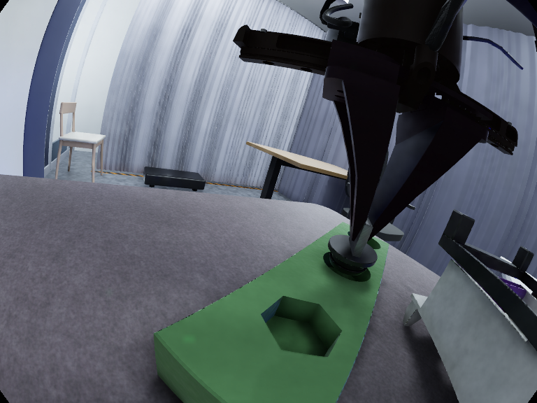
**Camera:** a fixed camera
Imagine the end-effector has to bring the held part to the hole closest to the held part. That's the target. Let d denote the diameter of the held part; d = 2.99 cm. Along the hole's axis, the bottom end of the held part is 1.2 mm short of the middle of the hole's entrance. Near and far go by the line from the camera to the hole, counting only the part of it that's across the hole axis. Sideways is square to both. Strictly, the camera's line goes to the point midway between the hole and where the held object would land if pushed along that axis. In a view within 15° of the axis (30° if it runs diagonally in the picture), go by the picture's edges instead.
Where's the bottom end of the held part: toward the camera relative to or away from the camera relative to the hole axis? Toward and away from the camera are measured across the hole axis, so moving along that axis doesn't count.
Toward
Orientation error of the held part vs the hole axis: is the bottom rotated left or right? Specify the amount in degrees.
Right, 2 degrees
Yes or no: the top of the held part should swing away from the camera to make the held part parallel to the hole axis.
Yes
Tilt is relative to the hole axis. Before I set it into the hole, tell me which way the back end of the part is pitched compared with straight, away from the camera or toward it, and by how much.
Toward the camera by 5°
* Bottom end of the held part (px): x=346, y=264
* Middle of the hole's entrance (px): x=347, y=265
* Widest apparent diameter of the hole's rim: 52 px
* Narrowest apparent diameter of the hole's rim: 22 px
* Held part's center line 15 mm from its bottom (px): x=355, y=243
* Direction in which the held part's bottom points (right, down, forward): [-0.21, 0.91, 0.35]
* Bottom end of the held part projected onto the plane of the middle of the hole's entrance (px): x=345, y=266
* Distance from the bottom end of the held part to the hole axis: 2.6 mm
